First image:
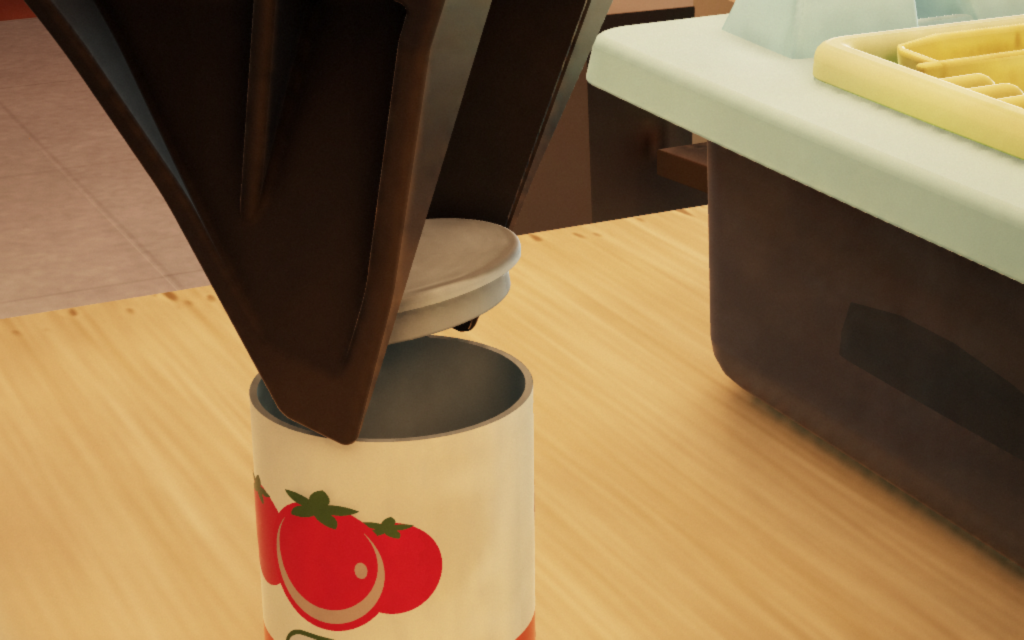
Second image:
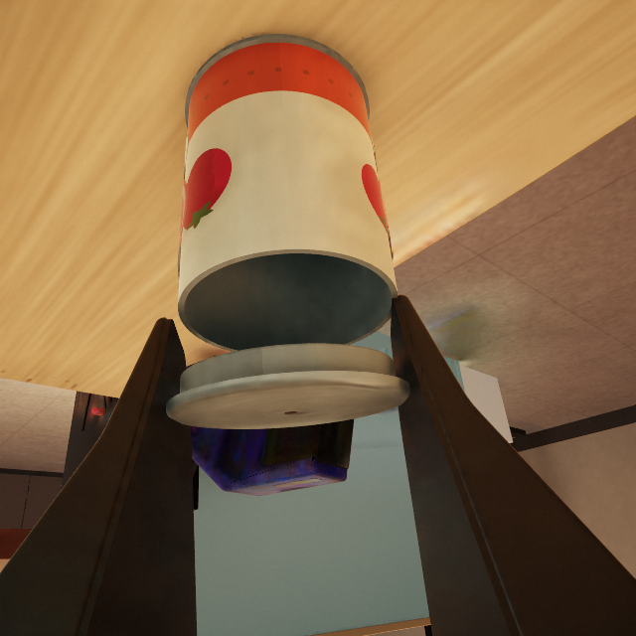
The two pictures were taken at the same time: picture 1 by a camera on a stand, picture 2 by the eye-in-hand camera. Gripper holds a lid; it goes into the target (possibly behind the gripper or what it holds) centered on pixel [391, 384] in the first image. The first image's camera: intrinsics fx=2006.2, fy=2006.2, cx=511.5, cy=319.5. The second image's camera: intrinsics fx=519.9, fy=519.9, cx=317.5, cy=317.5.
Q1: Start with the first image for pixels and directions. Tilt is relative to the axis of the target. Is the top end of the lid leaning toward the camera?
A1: No
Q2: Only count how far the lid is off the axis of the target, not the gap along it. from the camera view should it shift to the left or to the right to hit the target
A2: to the right
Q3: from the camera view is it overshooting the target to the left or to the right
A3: to the left
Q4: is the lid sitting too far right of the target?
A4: no
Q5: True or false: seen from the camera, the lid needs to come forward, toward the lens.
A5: True
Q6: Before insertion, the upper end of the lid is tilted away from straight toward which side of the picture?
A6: Left
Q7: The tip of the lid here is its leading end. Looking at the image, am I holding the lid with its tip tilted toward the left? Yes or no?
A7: No
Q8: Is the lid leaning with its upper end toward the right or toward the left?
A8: Its upper end is leaning toward the left.
